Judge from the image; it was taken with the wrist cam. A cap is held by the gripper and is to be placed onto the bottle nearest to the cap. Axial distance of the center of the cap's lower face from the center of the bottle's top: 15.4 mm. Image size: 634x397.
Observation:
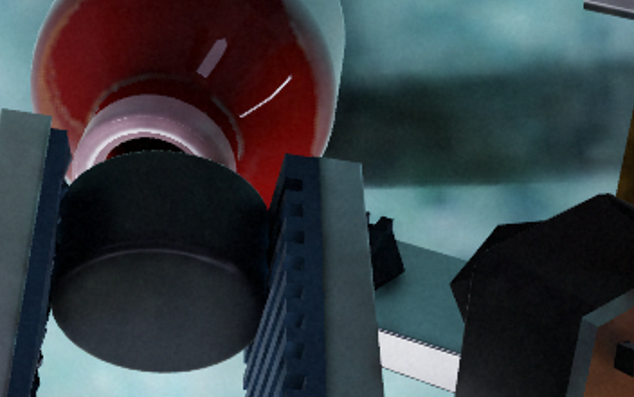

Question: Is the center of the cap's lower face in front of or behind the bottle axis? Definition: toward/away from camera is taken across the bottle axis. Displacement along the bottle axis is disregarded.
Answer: In front

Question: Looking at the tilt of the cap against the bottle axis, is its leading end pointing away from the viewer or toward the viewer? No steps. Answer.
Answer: Toward

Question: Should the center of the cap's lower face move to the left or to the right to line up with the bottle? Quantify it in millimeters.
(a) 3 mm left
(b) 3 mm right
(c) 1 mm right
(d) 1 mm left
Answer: a

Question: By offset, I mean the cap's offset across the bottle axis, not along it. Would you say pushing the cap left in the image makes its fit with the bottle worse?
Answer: No
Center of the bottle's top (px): x=151, y=187
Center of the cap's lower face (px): x=163, y=223
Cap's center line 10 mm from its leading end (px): x=159, y=287
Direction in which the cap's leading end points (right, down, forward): [0.05, -0.75, 0.66]
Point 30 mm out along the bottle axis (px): x=105, y=323
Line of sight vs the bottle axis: 33°
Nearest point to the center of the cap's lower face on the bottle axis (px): x=129, y=252
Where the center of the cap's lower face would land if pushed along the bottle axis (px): x=183, y=159
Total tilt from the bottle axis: 17°
